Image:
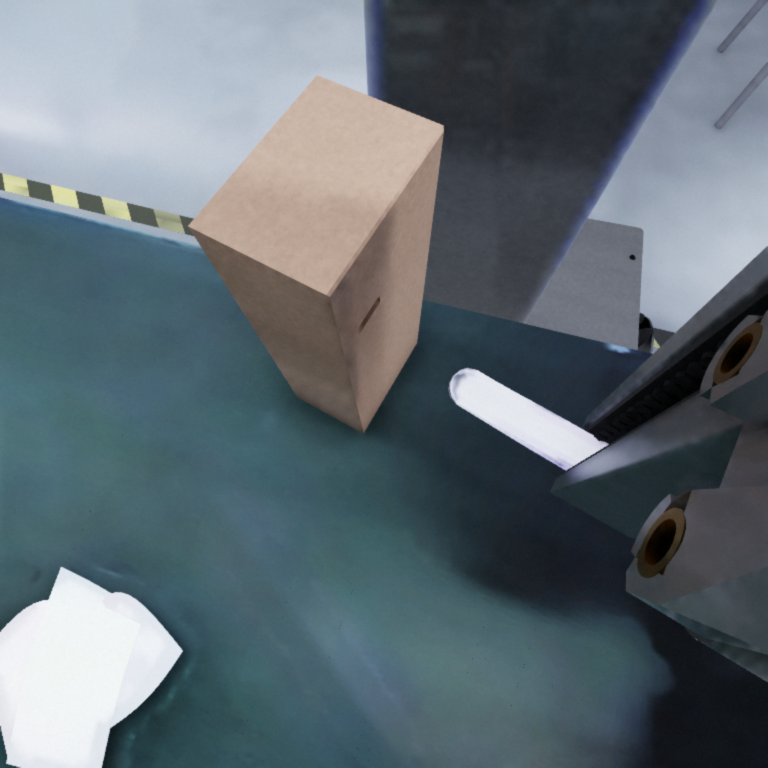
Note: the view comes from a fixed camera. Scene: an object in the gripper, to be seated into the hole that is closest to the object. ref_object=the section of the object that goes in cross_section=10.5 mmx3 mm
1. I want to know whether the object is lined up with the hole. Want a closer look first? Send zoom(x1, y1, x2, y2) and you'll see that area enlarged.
zoom(330, 220, 620, 510)
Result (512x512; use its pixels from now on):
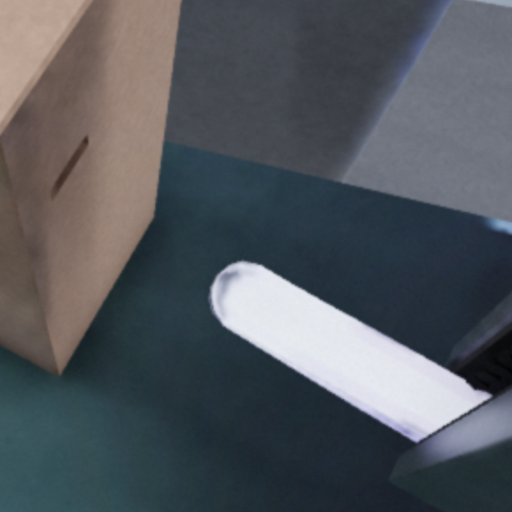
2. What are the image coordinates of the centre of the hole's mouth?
[69, 167]
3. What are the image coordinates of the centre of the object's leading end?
[215, 279]
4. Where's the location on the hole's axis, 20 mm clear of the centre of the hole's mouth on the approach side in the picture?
[186, 225]
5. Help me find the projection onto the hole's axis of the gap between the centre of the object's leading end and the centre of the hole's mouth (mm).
27.5
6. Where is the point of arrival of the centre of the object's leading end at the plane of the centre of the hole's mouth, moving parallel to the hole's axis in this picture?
[55, 197]
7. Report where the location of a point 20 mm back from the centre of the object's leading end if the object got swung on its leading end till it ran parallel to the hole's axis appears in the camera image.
[341, 343]
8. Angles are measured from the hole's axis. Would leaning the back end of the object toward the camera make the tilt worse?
No
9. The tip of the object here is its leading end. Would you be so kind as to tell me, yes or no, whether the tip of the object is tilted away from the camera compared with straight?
No
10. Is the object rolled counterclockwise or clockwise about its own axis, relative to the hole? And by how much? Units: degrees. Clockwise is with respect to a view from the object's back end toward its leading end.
2° counterclockwise
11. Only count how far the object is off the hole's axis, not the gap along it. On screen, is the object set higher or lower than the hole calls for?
lower
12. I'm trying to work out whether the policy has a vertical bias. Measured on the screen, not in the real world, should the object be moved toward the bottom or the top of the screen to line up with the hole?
Top
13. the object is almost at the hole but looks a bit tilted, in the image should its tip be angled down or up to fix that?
its tip should be angled down.
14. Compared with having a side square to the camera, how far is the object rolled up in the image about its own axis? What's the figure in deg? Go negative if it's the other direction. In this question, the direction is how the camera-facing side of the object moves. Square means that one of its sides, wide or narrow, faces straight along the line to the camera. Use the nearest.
+20
